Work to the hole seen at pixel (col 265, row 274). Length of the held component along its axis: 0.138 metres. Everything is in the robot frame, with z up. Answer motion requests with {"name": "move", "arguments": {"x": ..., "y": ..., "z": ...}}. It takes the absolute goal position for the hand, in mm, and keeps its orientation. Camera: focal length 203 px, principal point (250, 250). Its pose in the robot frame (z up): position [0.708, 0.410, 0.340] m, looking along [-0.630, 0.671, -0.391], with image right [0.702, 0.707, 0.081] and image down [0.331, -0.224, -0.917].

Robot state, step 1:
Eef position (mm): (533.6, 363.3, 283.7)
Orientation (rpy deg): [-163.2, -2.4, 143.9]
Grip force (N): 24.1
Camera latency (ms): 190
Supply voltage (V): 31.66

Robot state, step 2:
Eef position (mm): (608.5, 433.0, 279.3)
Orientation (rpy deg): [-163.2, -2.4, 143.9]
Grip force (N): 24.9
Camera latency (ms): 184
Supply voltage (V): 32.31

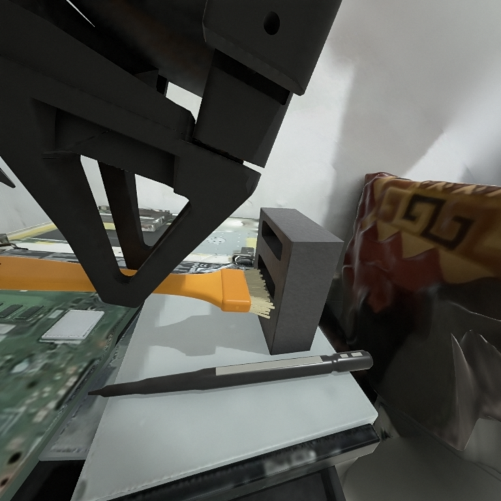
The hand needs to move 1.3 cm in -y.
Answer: {"name": "move", "arguments": {"x": 608.5, "y": 420.0, "z": 279.3}}

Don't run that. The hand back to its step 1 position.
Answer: {"name": "move", "arguments": {"x": 533.6, "y": 363.3, "z": 283.7}}
